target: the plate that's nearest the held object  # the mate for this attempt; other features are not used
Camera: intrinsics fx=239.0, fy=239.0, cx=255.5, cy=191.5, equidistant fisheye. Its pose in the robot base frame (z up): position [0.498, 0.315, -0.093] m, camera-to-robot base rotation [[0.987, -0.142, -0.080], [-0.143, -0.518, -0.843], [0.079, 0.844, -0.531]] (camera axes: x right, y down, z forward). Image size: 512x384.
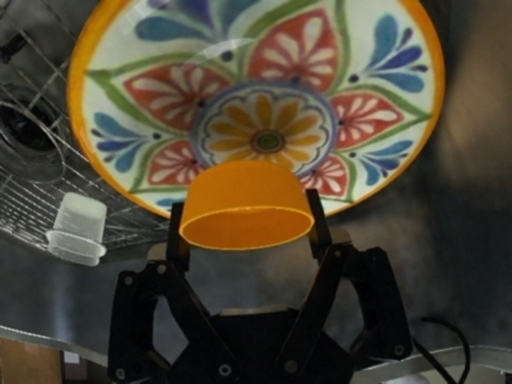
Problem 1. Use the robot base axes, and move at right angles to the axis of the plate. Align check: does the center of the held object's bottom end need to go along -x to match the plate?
No
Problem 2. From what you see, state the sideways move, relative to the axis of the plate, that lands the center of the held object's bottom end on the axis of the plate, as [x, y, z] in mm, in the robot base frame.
[12.2, -6.9, 0.0]
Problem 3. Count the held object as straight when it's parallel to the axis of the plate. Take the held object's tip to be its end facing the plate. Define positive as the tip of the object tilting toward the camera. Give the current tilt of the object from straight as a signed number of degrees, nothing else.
5
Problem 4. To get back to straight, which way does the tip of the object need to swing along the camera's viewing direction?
Away from the camera
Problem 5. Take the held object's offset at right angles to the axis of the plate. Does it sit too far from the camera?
No.
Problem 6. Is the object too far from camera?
No
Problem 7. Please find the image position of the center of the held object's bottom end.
x=243, y=188
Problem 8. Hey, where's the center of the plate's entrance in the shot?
x=260, y=156
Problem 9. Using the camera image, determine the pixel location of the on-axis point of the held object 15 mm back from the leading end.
x=245, y=211
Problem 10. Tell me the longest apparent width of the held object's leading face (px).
107
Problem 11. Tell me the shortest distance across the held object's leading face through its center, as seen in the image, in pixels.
52
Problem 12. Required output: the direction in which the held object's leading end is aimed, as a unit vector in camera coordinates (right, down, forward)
[-0.09, -0.89, 0.45]
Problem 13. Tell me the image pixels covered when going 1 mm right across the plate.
1.4
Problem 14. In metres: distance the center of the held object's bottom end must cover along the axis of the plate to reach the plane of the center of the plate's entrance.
0.0291 m
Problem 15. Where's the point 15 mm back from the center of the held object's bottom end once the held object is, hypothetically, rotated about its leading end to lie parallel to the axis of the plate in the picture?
x=245, y=210
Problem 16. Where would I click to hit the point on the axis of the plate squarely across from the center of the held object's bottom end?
x=264, y=191
